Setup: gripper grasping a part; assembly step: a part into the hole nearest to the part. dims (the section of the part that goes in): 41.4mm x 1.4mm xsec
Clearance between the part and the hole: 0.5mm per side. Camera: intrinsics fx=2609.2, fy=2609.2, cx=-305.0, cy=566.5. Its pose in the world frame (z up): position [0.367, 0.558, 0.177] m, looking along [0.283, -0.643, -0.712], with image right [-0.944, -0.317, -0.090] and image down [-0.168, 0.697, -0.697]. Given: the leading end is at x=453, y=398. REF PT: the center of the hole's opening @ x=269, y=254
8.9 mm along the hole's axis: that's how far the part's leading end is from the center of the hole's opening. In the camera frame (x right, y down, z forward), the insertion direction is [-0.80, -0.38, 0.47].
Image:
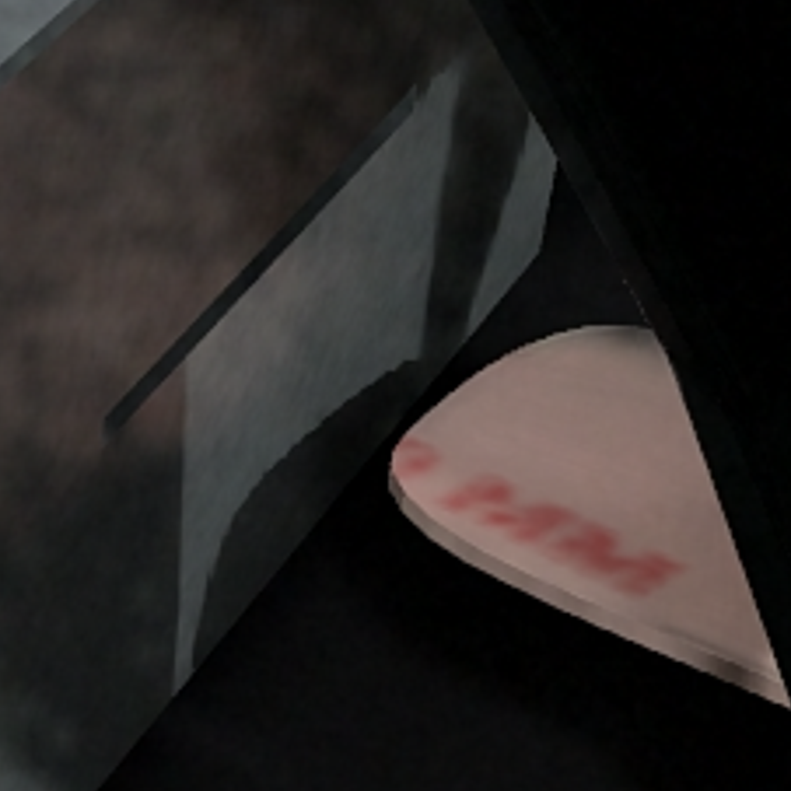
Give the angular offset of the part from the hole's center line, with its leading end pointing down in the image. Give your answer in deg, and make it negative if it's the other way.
1
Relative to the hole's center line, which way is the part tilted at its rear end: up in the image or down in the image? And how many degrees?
Up, 1°
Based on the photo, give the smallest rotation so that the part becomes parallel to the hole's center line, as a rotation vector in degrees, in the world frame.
[-1, -3, 2]
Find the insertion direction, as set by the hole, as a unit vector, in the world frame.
[0.95, -0.31, 0.00]
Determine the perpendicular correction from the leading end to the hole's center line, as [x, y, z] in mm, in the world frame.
[4.2, 12.7, 18.8]
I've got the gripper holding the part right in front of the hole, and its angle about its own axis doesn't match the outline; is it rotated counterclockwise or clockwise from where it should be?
It's rotated 12° clockwise from where it should be.
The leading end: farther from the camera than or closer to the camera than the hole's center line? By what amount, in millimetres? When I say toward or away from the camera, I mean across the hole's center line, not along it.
Farther, 23 mm
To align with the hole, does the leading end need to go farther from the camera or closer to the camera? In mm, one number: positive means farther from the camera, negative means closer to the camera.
-23
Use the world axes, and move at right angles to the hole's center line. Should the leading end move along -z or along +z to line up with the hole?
+z
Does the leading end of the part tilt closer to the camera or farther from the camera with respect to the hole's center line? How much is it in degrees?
Farther, 4°
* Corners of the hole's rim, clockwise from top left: x=416, y=83, x=412, y=112, x=101, y=448, x=103, y=418
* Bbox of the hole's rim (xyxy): [101, 83, 416, 448]
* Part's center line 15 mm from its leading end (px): x=655, y=469
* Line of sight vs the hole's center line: 71°
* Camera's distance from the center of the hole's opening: 17.6 cm
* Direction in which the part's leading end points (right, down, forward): [-0.77, -0.36, 0.53]
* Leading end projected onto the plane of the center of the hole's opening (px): x=339, y=355
